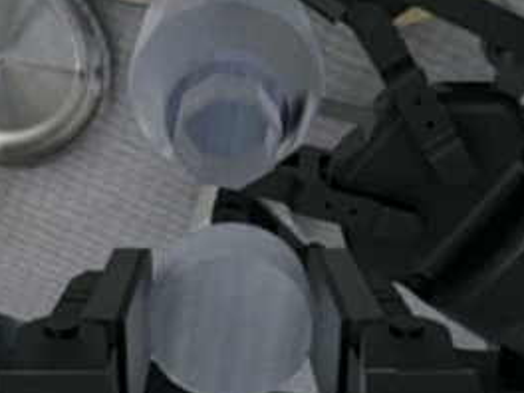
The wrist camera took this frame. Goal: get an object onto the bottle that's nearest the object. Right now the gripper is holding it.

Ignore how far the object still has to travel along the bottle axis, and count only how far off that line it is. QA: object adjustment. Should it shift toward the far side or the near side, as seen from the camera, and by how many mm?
Near side, 15 mm
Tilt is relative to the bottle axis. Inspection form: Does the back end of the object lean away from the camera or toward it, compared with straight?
The back end leans 17° toward the camera.
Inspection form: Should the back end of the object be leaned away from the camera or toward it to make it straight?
The back end should be leaned 17° away from the camera.
